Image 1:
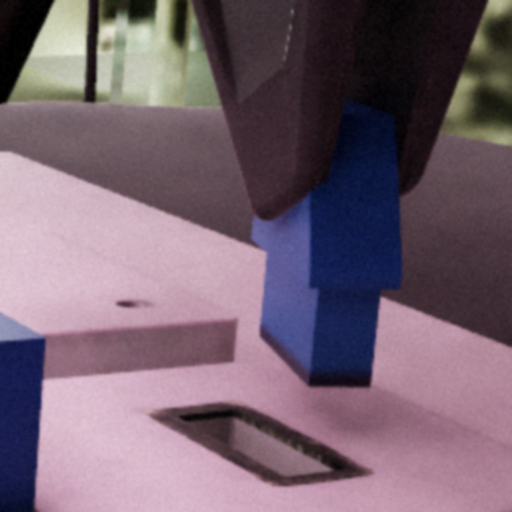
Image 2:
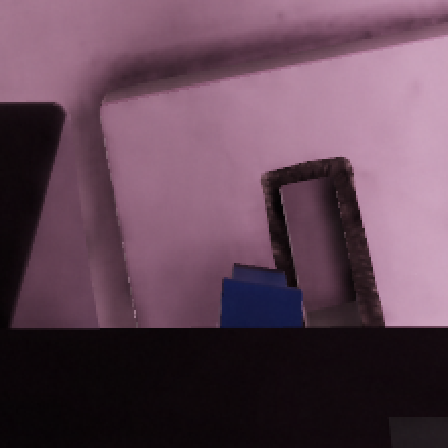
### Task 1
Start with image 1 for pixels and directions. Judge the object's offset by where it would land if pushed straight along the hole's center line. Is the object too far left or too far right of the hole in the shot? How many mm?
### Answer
Right, 4.6 mm

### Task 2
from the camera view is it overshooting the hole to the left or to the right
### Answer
to the right

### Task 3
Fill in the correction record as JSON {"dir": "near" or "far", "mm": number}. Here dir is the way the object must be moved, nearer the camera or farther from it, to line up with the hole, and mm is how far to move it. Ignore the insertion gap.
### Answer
{"dir": "near", "mm": 11.7}
